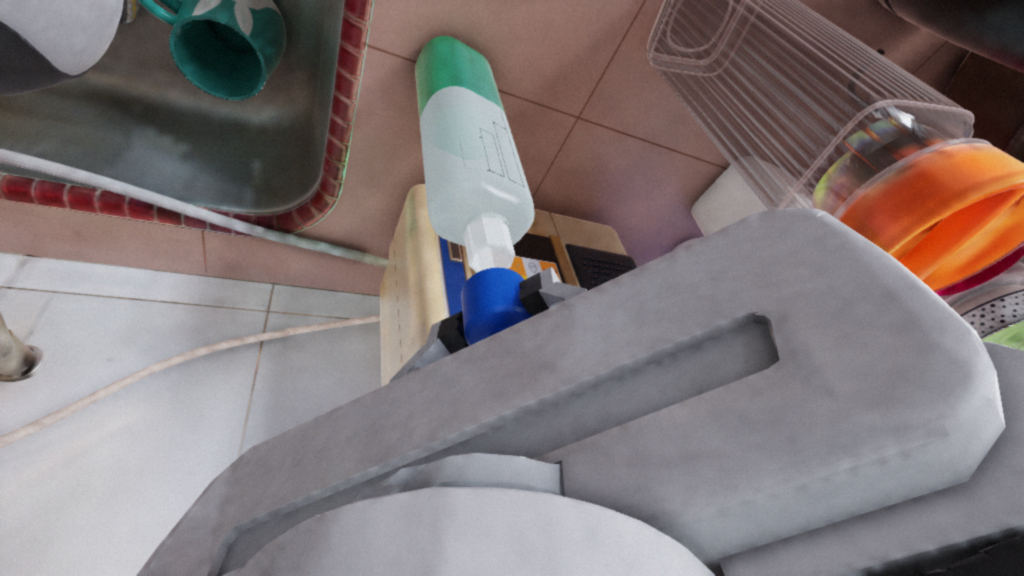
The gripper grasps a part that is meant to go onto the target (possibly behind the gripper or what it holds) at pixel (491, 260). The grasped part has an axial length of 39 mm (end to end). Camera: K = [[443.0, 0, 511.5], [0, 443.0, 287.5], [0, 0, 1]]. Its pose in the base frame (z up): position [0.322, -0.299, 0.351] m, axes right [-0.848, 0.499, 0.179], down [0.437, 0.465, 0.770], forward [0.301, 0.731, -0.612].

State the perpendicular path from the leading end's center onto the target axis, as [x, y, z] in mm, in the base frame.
[3.9, 12.4, 0.0]
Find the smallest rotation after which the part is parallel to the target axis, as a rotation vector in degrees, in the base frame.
[-9, 3, 0]
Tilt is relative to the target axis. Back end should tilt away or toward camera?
away
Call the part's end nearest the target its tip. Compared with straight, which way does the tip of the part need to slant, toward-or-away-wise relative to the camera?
Toward the camera
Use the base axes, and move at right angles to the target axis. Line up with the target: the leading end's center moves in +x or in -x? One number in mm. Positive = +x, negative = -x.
4
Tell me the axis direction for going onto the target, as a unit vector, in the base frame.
[0.00, 0.00, -1.00]
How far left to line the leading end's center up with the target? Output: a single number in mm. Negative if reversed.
-2
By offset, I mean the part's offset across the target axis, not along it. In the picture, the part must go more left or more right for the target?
More right
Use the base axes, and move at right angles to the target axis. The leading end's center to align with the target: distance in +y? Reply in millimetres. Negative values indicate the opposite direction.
12
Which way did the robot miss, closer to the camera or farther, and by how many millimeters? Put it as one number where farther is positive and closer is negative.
-13 mm
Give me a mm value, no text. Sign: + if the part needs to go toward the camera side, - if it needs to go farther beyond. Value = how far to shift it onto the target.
-13
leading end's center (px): (494, 292)
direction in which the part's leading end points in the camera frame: [-0.14, -0.66, 0.74]
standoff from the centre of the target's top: 30 mm
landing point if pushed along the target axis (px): (484, 243)
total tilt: 10°
